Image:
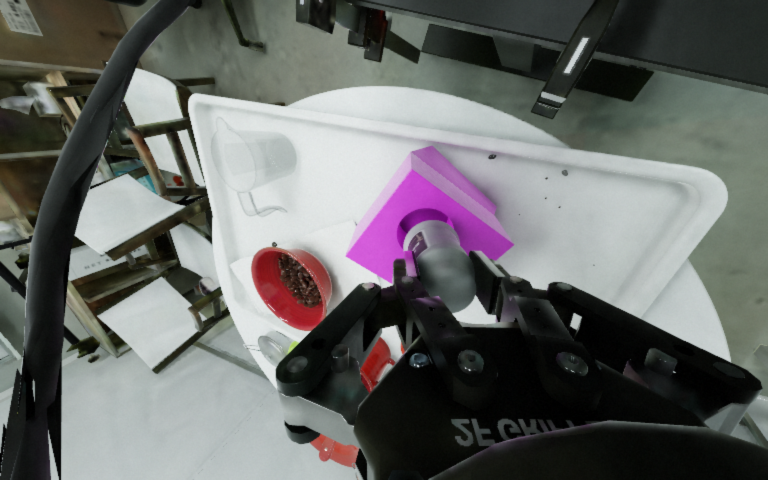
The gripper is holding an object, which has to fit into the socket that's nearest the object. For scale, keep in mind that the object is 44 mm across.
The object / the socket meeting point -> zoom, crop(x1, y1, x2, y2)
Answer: crop(360, 170, 530, 340)
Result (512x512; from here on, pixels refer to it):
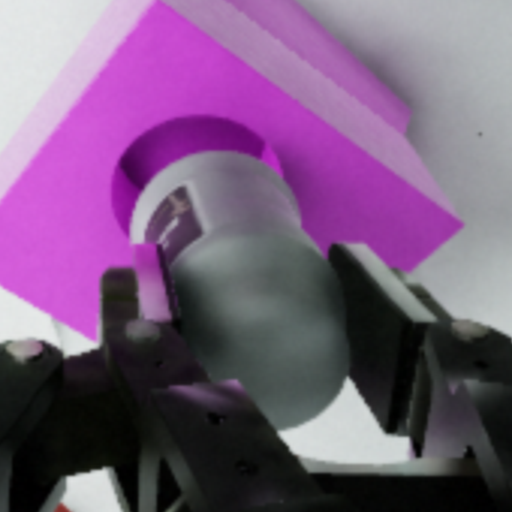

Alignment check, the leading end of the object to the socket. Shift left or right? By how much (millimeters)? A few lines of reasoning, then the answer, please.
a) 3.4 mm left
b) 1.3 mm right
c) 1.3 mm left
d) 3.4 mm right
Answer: Leading end at (213, 229), socket at (195, 194)
Gap along the axis ≈ 12.7 mm
Pushed straight in, it lands at (210, 205)
Its miss has a component of 12.6 px right
Scale that way ≈ 3.66 px/mm
Offset = 12.6 / 3.66 = 3.4 mm
Final answer: a

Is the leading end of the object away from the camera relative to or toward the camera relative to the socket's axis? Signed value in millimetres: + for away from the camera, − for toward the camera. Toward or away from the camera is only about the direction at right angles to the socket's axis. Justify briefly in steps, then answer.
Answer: Leading end at (213, 229), socket at (195, 194)
Gap along the axis ≈ 12.7 mm
Pushed straight in, it lands at (210, 205)
Its miss has a component of 13.3 px away from the camera
Scale that way ≈ 3.13 px/mm
Offset = 13.3 / 3.13 = 4.2 mm
Final answer: 4.2

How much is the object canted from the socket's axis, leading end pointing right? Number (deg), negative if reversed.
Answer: -5

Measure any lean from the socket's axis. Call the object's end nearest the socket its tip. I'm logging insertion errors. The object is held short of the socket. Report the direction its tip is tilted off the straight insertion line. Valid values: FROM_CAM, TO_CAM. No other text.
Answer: FROM_CAM

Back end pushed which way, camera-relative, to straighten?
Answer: Away from the camera.

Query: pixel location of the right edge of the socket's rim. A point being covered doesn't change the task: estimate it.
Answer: (283, 181)

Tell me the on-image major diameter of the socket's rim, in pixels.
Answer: 173 px

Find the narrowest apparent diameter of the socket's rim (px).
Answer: 149 px

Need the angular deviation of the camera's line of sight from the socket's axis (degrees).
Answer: 29°

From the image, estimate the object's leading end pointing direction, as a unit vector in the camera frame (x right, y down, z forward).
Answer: [0.02, -0.34, 0.94]
